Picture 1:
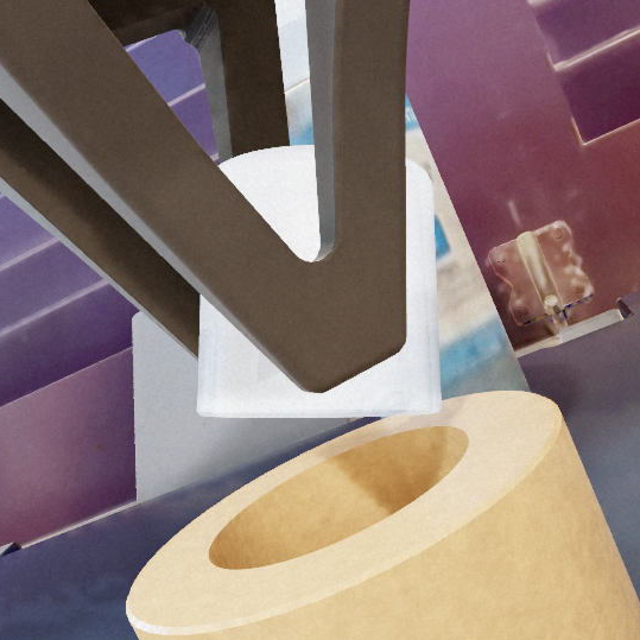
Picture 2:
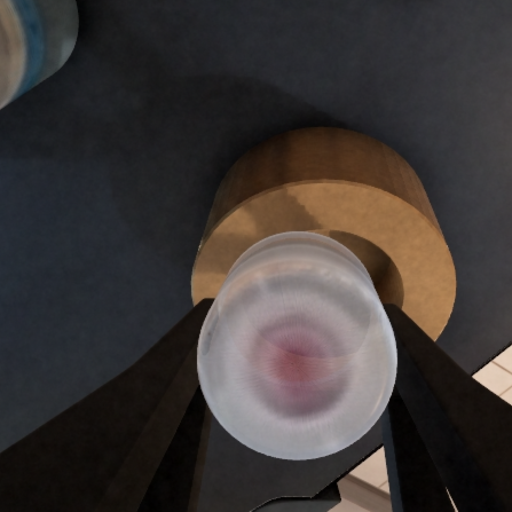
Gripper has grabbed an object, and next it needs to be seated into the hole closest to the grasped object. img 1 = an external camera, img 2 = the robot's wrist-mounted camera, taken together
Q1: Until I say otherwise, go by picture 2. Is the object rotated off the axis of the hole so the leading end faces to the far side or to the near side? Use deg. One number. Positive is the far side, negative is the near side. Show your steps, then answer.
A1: If it were straight, the object would be seen about 40° from end-on
It's seen about 15° from end-on
Its rear end leans 40 - 15 = 25° to the near side, so its leading end points to the far side
Answer: 25

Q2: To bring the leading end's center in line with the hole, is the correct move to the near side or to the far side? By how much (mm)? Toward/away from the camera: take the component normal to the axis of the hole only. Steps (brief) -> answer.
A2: Picture 2: leading end at (298, 309), hole at (322, 298)
Picture 1: leading end at (319, 412), hole at (337, 491)
Let g be the gap along the axis, d the offset away from picture 2's camera, and s the offset to the right in picture 2
s ≈ -5.7 mm
In picture 2 it looks 2.5 mm out along the axis: 0.63 g + 0.77 d + 0.03 s = 2.5
In picture 1 it looks 11.3 mm out along the axis: 0.96 g - 0.09 d - 0.26 s = 11.3
Solving: g = 9.8 mm, d = -4.5 mm
Answer: Far side, 4.5 mm
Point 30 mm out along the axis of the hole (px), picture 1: (244, 295)
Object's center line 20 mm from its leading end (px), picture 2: (297, 337)
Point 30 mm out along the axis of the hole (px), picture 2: (326, 397)
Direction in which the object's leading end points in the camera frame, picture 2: [0.02, -0.03, 1.00]
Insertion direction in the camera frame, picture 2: [0.02, -0.46, 0.89]
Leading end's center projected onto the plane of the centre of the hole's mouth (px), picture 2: (298, 282)
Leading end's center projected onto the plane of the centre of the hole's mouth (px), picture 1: (347, 472)
